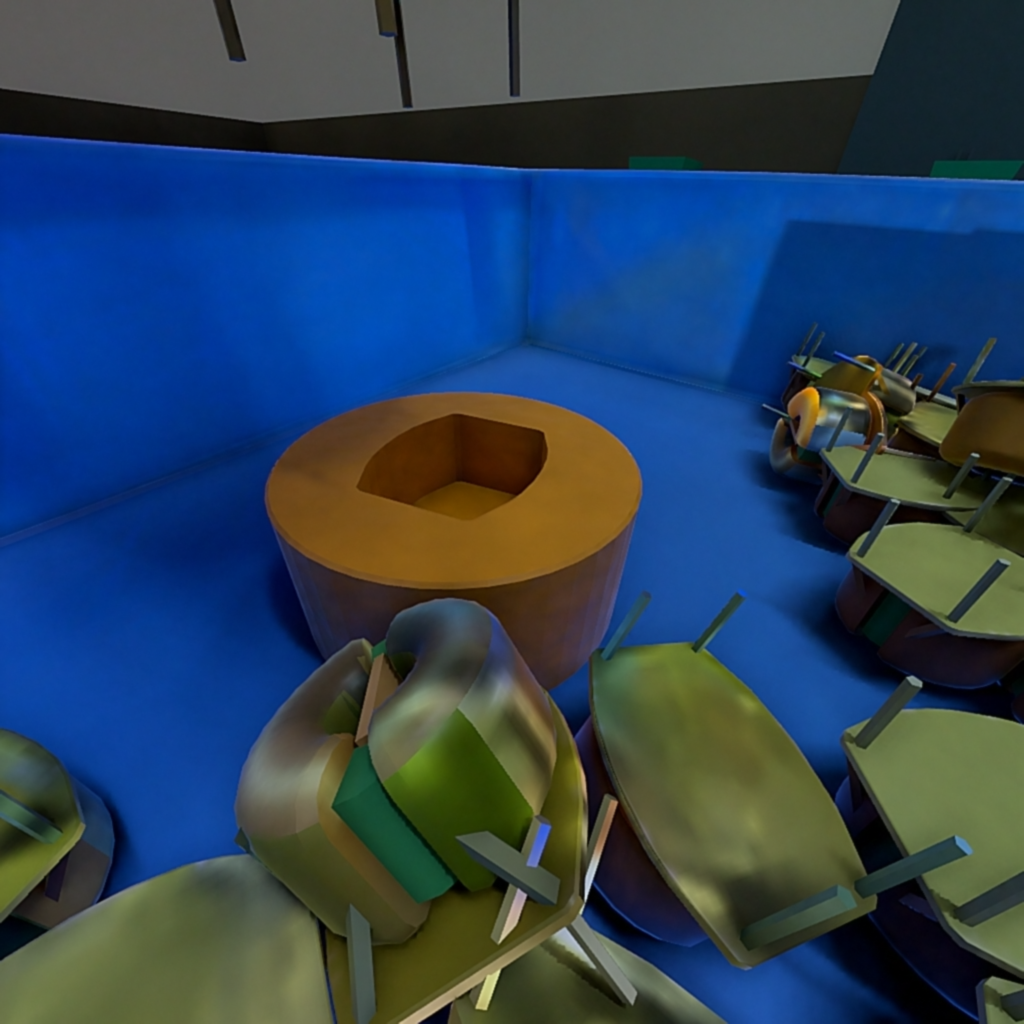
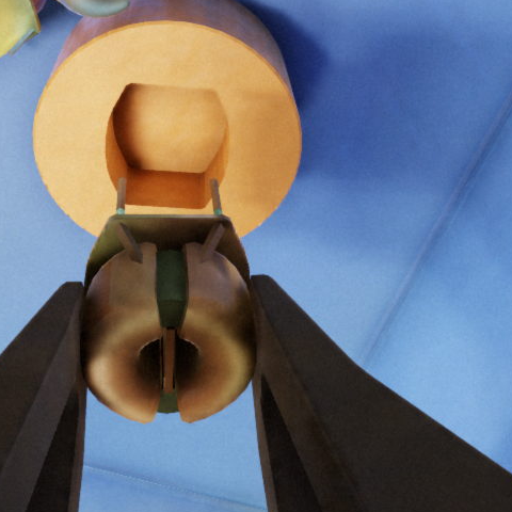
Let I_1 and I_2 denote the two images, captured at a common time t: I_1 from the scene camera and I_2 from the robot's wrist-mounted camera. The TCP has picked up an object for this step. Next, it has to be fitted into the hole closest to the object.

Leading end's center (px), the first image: (400, 81)
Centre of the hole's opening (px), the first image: (460, 456)
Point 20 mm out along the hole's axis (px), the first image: (456, 345)
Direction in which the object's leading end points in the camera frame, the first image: [0.02, 0.81, 0.58]
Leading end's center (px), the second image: (165, 246)
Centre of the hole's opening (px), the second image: (167, 149)
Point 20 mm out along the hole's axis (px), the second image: (164, 194)
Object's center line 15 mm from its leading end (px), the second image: (167, 303)
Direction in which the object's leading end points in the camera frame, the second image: [-0.05, -0.44, 0.90]
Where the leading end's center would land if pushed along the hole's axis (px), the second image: (173, 121)
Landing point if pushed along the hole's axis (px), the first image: (434, 475)

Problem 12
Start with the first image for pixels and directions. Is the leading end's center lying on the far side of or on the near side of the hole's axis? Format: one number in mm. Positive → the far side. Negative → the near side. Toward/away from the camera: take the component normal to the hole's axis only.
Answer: -6.2

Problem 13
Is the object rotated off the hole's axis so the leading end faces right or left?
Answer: Right

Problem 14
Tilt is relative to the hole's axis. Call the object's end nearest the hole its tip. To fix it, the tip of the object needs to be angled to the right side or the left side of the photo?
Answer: It needs to be angled to the left side.

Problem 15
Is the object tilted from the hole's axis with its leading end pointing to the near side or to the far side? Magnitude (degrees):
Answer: Near side, 1 degree

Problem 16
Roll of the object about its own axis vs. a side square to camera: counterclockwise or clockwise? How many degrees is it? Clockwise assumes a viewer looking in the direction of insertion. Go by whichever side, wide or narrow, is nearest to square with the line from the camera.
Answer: Clockwise, 31 degrees
